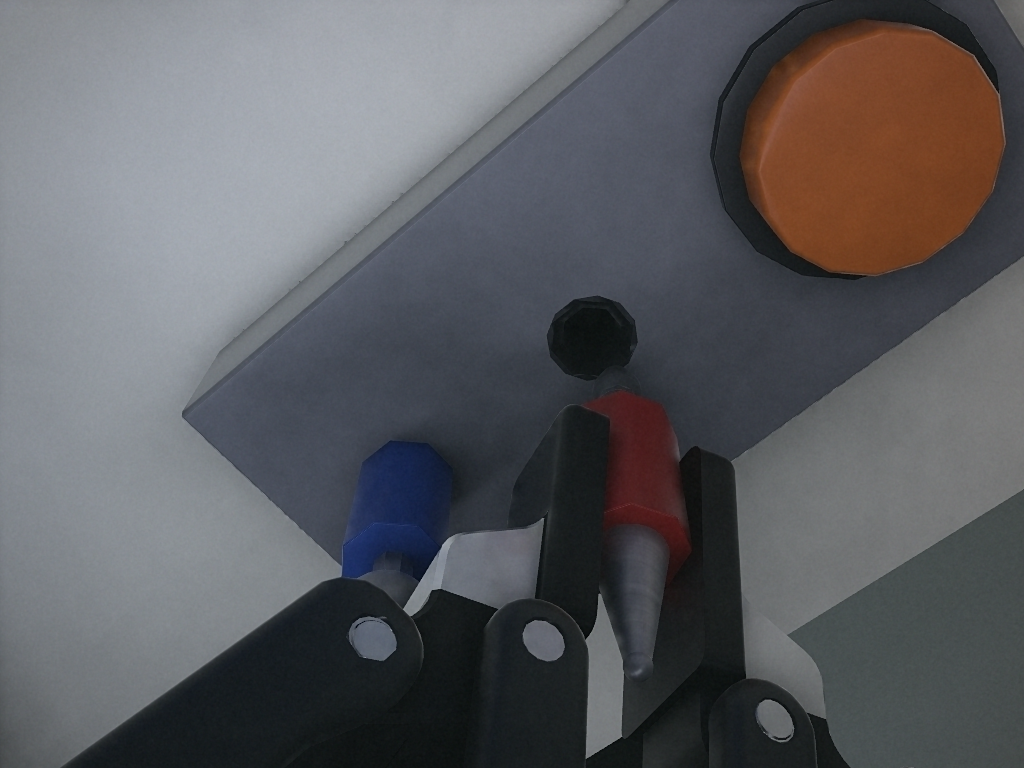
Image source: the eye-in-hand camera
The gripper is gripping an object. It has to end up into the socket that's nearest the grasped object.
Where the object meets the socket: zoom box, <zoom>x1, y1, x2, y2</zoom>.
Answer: <zoom>470, 230, 720, 480</zoom>
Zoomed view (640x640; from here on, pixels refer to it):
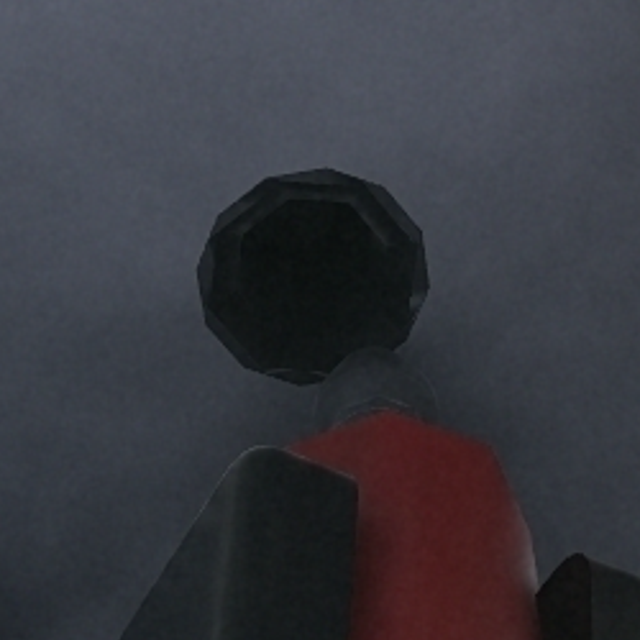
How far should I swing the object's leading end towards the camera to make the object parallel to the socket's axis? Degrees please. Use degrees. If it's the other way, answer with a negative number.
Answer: -7
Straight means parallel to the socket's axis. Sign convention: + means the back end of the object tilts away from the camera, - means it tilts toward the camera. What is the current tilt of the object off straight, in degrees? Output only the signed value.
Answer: +7
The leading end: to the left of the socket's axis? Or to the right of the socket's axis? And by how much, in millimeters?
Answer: 2.4 mm right
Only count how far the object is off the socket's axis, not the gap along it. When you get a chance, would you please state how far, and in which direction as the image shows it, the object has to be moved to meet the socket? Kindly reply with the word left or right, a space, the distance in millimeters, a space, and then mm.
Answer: left 2.4 mm
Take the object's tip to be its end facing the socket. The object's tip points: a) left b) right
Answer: b
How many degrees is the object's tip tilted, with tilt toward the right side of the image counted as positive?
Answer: 5°
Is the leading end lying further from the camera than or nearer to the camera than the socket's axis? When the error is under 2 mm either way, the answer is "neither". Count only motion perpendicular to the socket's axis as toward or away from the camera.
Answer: Further
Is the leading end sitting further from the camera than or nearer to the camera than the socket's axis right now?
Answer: Further
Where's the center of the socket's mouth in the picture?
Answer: (312, 278)
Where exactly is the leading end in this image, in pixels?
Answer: (373, 377)
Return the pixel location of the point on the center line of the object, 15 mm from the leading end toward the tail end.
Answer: (382, 502)
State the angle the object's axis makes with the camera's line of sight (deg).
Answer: 31
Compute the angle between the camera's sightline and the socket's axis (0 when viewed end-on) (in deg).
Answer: 22
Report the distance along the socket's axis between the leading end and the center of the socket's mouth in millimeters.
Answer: 3.1 mm
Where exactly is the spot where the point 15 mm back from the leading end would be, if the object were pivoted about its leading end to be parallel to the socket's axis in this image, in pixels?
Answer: (397, 475)
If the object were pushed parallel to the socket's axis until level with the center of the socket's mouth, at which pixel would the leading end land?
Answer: (368, 359)
